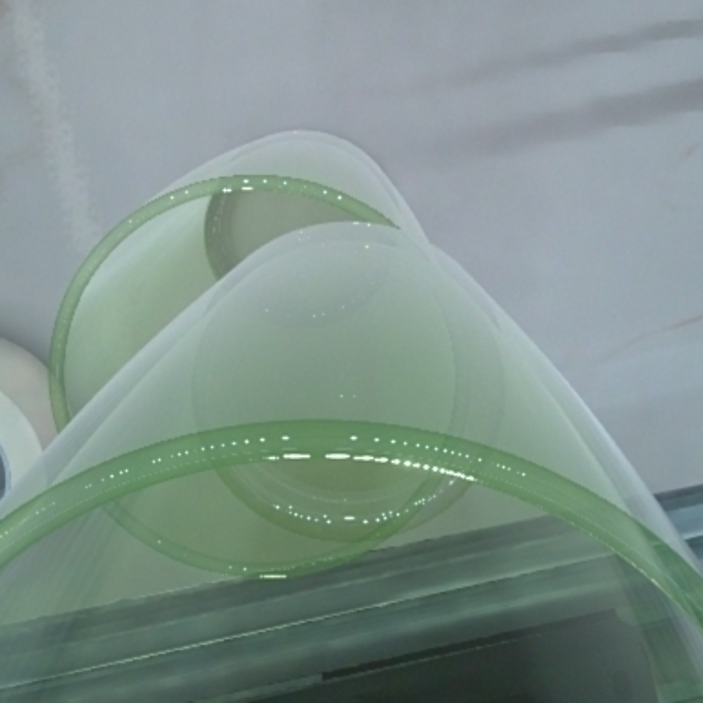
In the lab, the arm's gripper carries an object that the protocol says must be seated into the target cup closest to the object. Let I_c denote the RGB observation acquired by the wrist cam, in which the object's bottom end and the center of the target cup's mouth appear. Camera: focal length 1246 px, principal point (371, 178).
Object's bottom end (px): (349, 373)
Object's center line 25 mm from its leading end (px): (347, 419)
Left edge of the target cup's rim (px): (61, 350)
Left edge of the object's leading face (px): (194, 346)
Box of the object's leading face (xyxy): [193, 221, 505, 520]
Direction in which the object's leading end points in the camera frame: [0.00, -0.16, 0.99]
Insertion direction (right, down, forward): [0.01, -0.18, 0.98]
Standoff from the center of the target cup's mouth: 4.2 mm
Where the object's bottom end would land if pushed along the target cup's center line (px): (349, 366)
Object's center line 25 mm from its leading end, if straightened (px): (345, 422)

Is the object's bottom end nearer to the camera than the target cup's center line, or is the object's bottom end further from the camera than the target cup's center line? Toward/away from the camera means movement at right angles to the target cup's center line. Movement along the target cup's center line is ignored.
Nearer

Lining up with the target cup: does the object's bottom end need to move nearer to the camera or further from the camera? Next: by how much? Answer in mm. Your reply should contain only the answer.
6.9 mm further

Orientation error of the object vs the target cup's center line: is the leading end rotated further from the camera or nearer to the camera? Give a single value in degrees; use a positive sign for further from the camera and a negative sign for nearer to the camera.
1

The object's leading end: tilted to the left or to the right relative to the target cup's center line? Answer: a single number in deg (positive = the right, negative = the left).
0
